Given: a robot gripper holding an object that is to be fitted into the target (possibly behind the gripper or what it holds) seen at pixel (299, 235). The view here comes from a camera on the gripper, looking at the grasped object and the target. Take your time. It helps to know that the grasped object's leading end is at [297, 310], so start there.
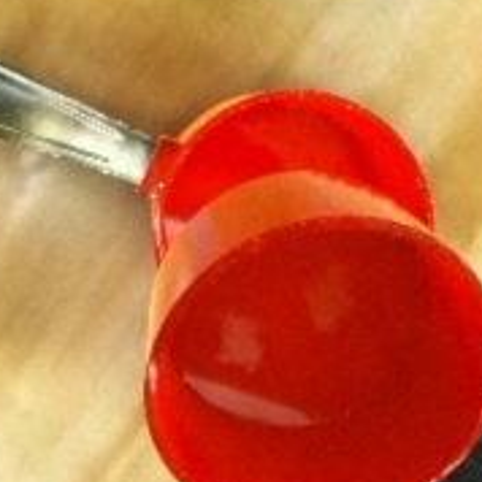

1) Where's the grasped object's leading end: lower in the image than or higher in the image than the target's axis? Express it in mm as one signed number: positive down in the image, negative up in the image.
+8.5
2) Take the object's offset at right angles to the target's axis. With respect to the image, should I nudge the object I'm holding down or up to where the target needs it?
up
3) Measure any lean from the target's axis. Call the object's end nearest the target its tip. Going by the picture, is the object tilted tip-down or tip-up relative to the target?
tip-up
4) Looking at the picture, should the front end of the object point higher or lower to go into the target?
lower
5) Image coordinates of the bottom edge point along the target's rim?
[289, 365]
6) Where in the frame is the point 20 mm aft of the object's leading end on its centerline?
[318, 359]
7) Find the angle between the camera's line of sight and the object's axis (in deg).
28.2
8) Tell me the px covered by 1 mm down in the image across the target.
3.9
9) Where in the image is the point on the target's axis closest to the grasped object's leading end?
[339, 271]
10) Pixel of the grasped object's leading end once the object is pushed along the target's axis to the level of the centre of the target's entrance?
[265, 267]
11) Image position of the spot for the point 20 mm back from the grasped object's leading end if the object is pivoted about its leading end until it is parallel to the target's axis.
[321, 343]
